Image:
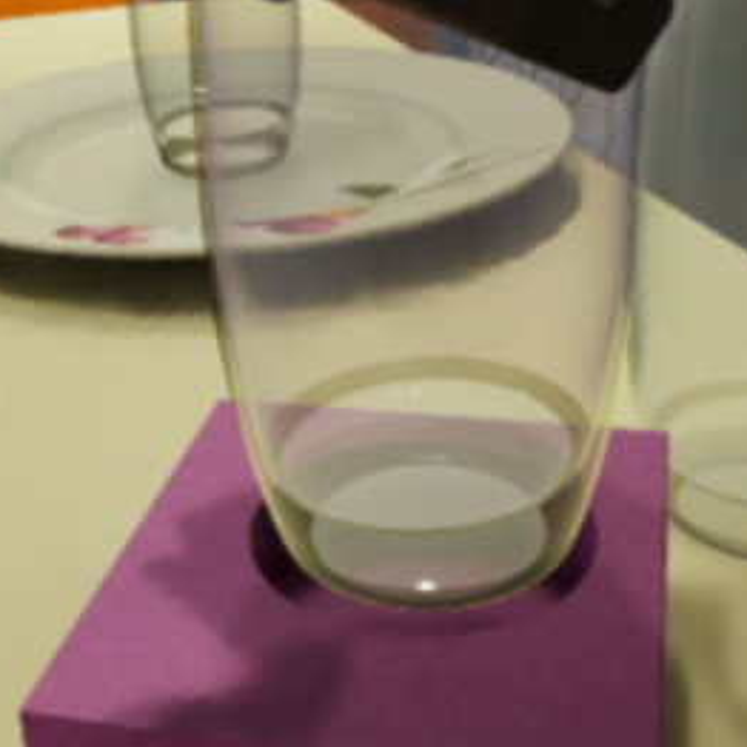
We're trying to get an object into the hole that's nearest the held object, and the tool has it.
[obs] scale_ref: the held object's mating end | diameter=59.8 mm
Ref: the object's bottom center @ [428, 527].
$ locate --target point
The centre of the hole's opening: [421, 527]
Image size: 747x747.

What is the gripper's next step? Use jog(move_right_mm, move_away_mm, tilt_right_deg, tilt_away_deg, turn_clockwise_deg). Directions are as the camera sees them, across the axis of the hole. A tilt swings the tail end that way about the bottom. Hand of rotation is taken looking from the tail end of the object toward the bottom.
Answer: jog(-1.2, 5.9, 1, 1, 0)
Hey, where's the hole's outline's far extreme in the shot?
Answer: [419, 441]
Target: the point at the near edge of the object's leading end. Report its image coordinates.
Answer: [430, 617]
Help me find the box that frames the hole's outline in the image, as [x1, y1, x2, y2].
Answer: [249, 441, 597, 635]
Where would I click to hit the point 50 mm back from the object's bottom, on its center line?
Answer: [417, 261]
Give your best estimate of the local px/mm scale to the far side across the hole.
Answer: 3.1
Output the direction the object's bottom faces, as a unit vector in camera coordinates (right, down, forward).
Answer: [0.07, 0.92, 0.39]
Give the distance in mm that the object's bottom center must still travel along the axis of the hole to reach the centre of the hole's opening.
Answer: 3.9 mm
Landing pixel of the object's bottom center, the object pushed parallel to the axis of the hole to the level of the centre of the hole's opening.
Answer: [428, 546]
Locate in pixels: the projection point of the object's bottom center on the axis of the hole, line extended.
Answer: [420, 508]
